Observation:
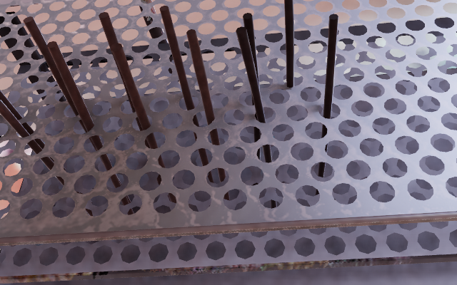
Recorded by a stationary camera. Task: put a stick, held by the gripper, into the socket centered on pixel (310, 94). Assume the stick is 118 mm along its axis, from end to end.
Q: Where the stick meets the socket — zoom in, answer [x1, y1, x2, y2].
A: [240, 10, 350, 120]
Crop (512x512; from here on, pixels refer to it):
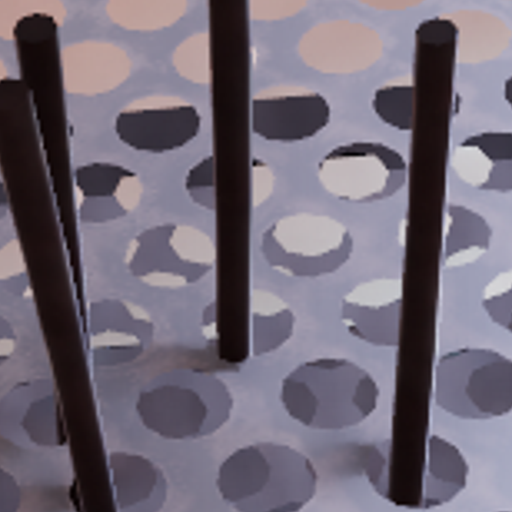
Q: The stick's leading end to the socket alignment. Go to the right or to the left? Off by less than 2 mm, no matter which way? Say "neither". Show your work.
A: Leading end at (234, 351), socket at (329, 393)
Gap along the axis ≈ 0.8 mm
Pushed straight in, it lands at (234, 358)
Its miss has a component of 95.4 px to the left
Scale that way ≈ 12.04 px/mm
Offset = 95.4 / 12.04 = 7.9 mm
Answer: right
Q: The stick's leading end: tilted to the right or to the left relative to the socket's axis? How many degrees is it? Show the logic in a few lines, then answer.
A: Leading end at (234, 351)
30 mm back along its center line: (214, 56)
If it were straight, that would be at (234, 64)
The difference has a component of 20.4 px to the left
At about 13.72 px/mm, that's 20.4 / 13.72 = 1.5 mm
Its top leans asin(1.5 / 30) = 3° that way, so its leading end points to the right
Answer: right, 3°
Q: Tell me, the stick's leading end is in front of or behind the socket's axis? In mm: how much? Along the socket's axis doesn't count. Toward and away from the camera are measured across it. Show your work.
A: Leading end at (234, 351), socket at (329, 393)
Gap along the axis ≈ 0.8 mm
Pushed straight in, it lands at (234, 358)
Its miss has a component of 35.1 px away from the viewer
Scale that way ≈ 8.7 px/mm
Offset = 35.1 / 8.7 = 4.0 mm
Answer: behind, 4.0 mm
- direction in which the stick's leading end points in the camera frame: [0.16, 0.63, 0.76]
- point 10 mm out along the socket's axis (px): (333, 307)
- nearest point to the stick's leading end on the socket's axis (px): (329, 387)
